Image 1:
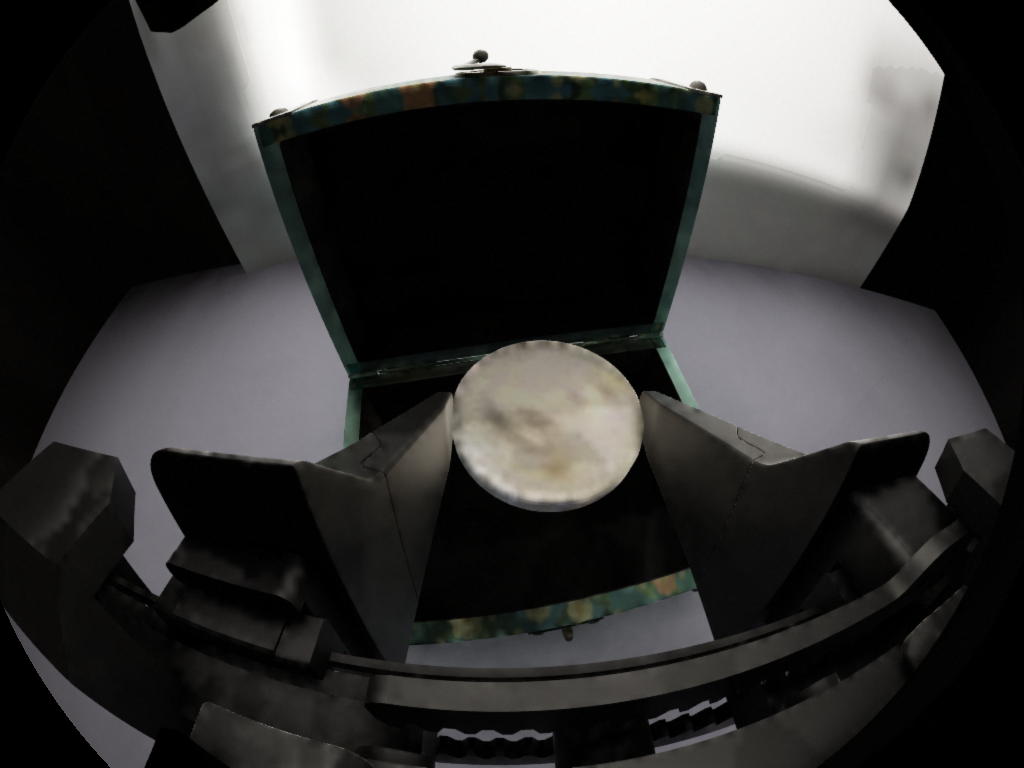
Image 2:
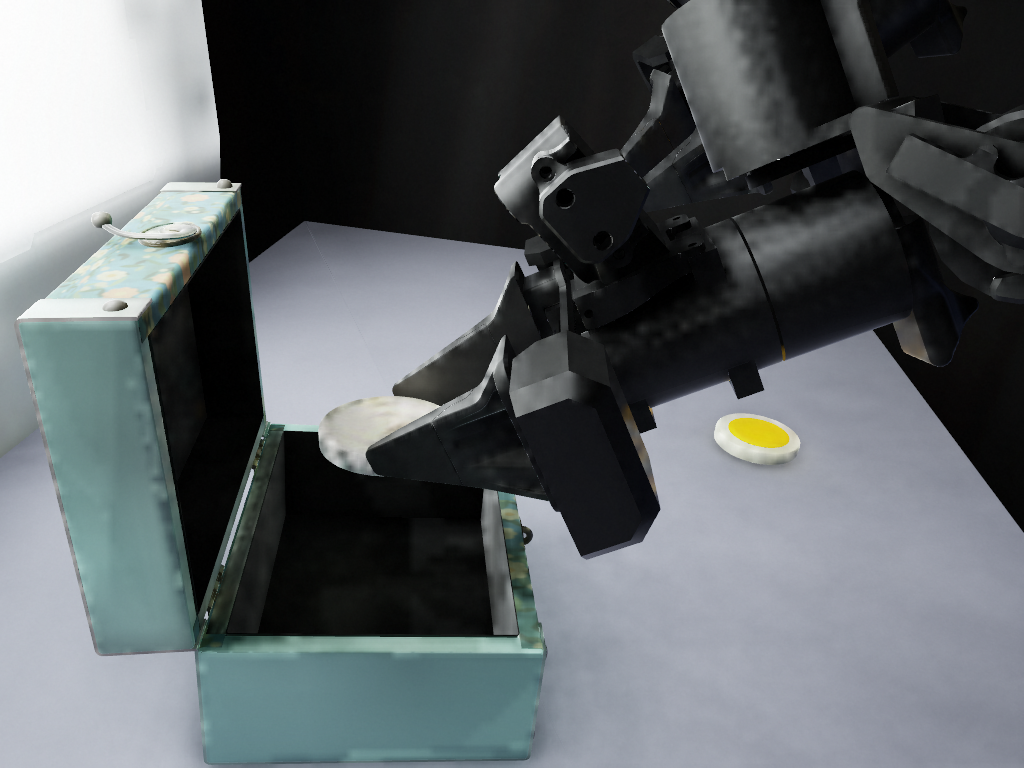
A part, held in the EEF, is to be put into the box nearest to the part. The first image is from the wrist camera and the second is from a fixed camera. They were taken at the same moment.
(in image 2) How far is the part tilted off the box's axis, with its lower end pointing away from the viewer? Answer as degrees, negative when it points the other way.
-3
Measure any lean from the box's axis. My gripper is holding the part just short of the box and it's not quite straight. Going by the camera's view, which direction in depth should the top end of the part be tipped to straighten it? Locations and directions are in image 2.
Toward the camera
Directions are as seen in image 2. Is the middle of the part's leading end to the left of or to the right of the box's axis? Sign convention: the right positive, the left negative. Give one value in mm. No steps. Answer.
1
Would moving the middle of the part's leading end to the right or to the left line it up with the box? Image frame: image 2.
left
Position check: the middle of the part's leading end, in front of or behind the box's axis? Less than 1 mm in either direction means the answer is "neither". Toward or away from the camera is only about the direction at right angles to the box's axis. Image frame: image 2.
behind
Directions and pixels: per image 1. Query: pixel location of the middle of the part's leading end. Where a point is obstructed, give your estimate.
(546, 425)
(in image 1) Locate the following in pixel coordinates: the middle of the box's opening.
(536, 469)
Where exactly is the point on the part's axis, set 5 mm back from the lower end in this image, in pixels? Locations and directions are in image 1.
(548, 416)
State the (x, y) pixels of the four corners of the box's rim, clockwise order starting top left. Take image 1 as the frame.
(363, 388), (655, 348), (739, 549), (361, 623)
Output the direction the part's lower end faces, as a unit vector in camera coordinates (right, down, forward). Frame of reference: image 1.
[-0.02, 0.63, 0.78]
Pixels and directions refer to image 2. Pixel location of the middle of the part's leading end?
(389, 443)
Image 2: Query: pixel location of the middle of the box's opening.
(383, 517)
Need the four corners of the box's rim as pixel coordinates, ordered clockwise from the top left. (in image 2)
(283, 430), (489, 438), (519, 635), (225, 634)
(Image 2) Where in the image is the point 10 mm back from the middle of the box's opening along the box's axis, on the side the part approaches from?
(383, 497)
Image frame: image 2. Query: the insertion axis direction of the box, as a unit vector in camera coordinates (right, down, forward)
[-0.10, 0.89, 0.44]
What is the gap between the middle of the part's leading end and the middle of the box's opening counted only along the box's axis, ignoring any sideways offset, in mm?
36 mm
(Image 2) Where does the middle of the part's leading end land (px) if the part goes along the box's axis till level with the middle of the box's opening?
(386, 515)
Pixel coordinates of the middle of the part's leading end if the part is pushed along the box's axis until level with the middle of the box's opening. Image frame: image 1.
(540, 472)
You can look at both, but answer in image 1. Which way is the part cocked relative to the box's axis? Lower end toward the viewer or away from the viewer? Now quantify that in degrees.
toward, 3 deg
